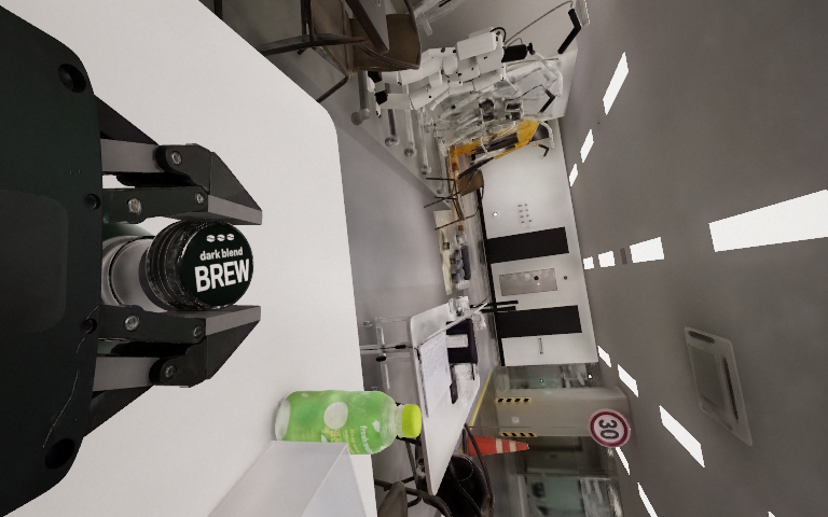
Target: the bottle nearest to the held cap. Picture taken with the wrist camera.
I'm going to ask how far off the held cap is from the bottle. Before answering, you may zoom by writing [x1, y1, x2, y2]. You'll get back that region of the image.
[90, 190, 250, 350]
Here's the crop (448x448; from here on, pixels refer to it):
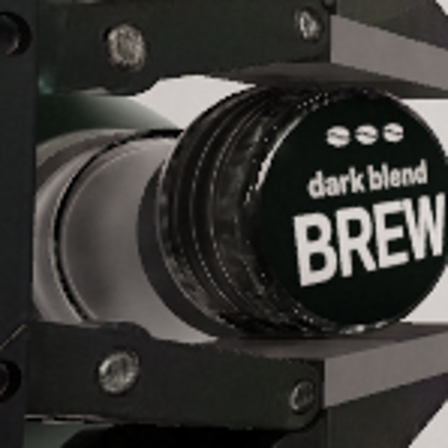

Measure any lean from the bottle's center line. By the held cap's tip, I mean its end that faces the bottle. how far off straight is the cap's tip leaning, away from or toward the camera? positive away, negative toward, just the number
+2.1°

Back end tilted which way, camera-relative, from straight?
Toward the camera.

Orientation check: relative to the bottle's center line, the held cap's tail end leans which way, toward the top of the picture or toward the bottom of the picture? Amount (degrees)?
down, 7.6°

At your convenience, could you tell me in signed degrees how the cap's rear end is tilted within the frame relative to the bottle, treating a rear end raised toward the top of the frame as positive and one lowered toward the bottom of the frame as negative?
-7.6°

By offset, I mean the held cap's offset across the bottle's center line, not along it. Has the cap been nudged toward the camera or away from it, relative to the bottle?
Toward it

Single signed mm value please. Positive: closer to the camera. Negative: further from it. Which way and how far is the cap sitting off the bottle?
1.7

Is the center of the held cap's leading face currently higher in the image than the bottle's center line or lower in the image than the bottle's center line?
higher

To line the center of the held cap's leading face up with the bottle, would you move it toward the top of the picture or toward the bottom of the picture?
down
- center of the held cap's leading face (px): [279, 210]
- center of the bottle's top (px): [250, 236]
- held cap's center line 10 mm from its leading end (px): [329, 210]
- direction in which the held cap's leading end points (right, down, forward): [-0.95, 0.01, 0.31]
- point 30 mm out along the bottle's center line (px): [399, 210]
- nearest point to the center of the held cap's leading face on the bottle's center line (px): [294, 228]
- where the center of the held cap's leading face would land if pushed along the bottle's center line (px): [235, 218]
